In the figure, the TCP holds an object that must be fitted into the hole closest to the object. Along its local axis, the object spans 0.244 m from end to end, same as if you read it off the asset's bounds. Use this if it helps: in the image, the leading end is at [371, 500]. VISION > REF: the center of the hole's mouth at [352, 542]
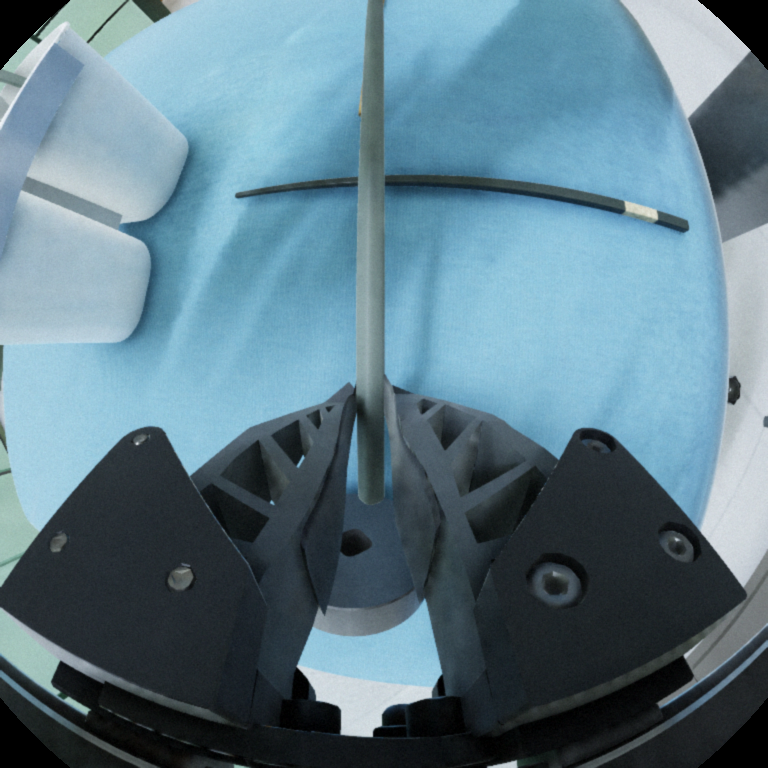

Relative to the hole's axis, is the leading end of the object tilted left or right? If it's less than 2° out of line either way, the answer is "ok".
ok

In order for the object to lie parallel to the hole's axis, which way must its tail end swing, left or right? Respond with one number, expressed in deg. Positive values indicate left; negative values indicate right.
0

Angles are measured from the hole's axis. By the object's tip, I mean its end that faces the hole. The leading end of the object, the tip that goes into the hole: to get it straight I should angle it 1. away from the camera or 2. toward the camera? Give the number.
1

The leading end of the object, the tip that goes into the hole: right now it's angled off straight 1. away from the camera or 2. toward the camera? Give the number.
2

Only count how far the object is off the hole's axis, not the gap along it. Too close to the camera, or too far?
Too close.
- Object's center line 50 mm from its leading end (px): [370, 334]
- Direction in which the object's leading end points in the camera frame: [0.00, 0.98, 0.19]
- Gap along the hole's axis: 2.2 cm
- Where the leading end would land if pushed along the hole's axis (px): [371, 548]
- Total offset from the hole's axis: 0.7 cm
